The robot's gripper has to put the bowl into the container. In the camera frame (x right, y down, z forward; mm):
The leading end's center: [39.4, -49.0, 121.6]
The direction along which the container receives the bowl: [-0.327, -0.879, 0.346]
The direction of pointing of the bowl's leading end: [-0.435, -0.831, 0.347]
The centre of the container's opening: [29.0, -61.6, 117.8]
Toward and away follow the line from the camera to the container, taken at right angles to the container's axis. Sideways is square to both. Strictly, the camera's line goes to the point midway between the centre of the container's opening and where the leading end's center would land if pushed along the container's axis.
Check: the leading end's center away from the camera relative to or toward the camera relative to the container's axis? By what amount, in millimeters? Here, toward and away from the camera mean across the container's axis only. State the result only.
away, 10.4 mm
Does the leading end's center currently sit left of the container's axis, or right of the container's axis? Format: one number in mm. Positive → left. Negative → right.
-0.7
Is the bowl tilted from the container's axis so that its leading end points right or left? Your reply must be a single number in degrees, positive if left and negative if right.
6.1
